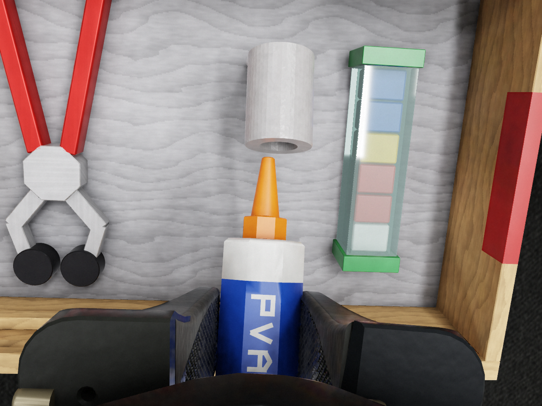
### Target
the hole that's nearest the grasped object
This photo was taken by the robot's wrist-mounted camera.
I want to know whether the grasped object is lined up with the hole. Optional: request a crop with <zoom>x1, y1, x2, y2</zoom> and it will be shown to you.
<zoom>180, 120, 310, 250</zoom>
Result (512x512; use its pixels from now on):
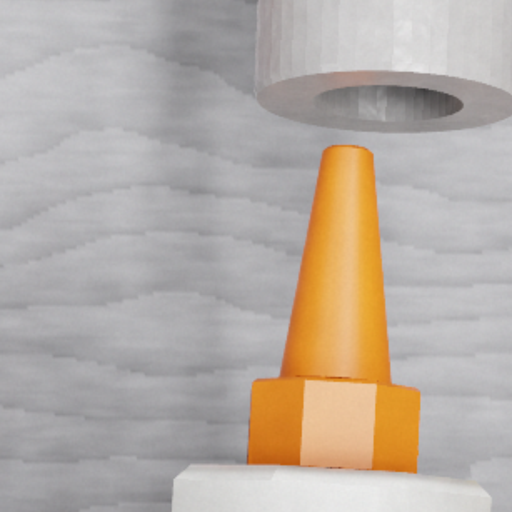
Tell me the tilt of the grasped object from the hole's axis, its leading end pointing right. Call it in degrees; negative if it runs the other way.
1
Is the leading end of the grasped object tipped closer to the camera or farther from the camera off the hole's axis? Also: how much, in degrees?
farther, 1°
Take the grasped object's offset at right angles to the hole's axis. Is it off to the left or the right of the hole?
left
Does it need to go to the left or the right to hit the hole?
right
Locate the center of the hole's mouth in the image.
(387, 103)
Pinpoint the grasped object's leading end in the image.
(348, 149)
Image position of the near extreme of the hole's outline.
(389, 85)
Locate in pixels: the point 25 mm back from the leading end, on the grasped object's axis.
(330, 462)
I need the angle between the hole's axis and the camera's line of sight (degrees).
76°
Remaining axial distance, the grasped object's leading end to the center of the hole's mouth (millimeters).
3 mm
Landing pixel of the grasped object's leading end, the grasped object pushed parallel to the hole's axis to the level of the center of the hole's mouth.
(349, 107)
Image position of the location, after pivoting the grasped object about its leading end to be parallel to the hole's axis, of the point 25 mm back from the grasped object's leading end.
(337, 463)
